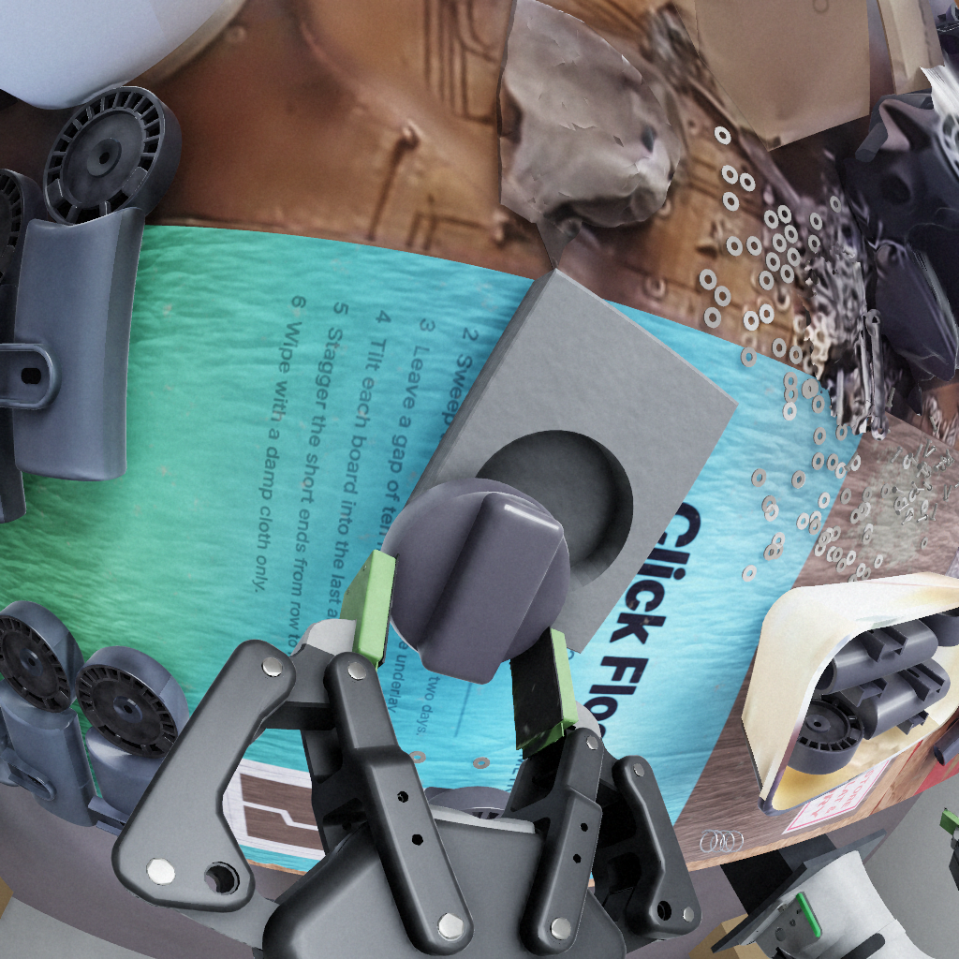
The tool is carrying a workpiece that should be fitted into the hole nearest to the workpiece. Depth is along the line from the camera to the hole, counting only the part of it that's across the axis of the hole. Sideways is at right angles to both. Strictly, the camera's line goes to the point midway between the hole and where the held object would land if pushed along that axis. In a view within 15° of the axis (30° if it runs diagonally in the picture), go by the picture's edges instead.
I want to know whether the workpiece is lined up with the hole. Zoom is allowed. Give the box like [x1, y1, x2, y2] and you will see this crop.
[150, 300, 680, 830]
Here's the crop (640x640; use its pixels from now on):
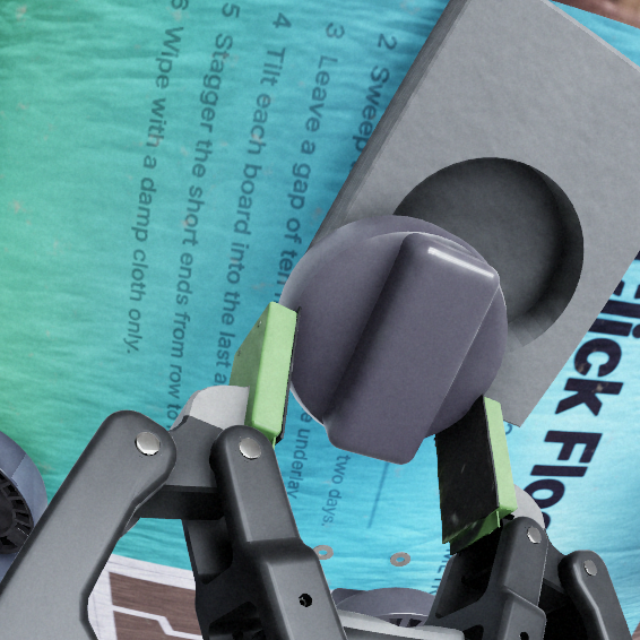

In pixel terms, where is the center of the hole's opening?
x=485, y=264

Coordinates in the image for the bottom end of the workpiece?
x=386, y=324

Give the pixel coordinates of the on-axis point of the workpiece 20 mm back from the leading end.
x=406, y=350

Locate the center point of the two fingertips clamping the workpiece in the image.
x=374, y=368

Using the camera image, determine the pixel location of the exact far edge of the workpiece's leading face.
x=431, y=405

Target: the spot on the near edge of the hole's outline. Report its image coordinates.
x=442, y=168

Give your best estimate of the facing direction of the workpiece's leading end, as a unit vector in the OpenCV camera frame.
[-0.26, -0.16, 0.95]

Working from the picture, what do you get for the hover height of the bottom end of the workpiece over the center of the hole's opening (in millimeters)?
7.4

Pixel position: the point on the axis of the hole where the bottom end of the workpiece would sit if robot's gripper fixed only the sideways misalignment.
x=492, y=273

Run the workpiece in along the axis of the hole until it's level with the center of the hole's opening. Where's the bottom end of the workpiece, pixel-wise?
x=383, y=313

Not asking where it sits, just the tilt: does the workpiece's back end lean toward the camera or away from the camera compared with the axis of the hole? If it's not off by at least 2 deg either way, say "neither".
neither

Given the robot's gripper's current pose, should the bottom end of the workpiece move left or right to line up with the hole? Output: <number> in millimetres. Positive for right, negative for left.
32.9

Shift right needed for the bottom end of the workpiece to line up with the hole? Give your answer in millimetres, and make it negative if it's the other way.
32.9
